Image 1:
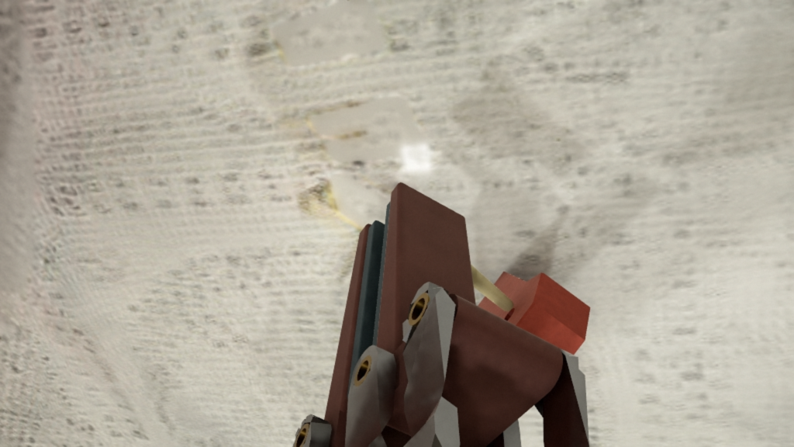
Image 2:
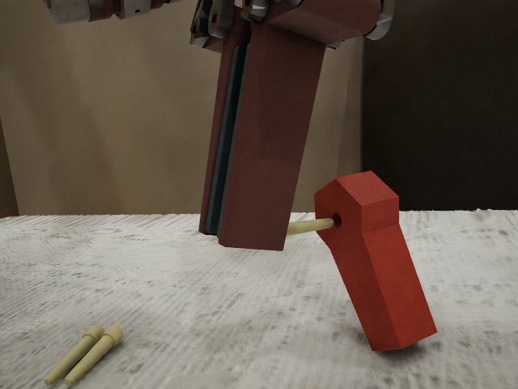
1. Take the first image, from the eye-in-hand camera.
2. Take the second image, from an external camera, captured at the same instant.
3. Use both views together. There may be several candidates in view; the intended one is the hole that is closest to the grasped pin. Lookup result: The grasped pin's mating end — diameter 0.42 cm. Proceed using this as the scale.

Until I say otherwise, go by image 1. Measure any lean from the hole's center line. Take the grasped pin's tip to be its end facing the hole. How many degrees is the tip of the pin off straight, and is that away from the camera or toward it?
6°, away from the camera
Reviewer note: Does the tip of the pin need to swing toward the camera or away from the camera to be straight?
The tip needs to swing 6° toward the camera.
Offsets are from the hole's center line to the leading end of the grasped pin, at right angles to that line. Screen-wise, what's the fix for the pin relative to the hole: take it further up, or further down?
Take it further down on the screen.
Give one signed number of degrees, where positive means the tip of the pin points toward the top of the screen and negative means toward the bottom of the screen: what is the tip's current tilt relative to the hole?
-3
